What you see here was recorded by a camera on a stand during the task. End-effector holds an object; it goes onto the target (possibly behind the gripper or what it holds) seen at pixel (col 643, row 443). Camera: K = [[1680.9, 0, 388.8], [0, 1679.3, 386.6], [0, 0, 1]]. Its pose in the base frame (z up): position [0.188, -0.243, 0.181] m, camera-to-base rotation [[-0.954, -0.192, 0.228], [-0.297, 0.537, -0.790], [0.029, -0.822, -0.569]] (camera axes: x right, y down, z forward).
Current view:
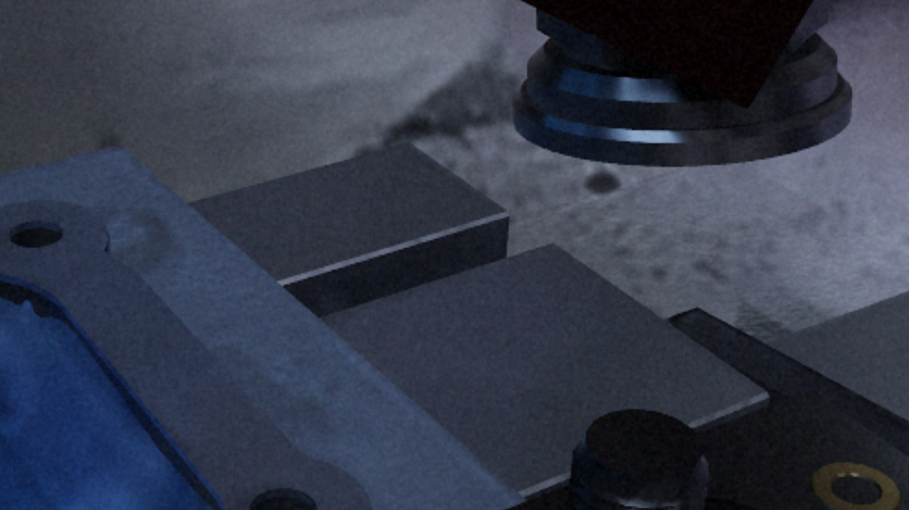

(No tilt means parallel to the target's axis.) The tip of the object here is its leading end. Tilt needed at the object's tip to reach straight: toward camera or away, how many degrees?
Away, 8°

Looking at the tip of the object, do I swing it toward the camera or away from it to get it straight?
Away

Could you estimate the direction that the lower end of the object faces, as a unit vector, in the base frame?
[-0.14, 0.12, -0.98]

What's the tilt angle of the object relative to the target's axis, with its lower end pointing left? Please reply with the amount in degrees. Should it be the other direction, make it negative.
-7

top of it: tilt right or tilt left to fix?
right

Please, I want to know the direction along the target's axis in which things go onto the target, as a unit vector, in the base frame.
[0.00, 0.00, -1.00]

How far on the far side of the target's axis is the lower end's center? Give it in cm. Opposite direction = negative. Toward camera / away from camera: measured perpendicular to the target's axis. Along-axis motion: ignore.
+0.38

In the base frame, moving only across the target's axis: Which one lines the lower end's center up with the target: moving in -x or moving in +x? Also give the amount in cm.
-x, 0.15 cm

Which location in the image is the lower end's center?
(679, 114)

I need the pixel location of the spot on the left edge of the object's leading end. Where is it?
(514, 115)

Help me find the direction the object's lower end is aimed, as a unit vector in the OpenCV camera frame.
[0.06, 0.90, 0.43]

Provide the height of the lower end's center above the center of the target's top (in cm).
3.66 cm

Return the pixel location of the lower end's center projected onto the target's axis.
(688, 132)

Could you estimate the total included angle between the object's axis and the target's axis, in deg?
11 deg

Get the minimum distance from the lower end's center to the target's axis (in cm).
0.39 cm
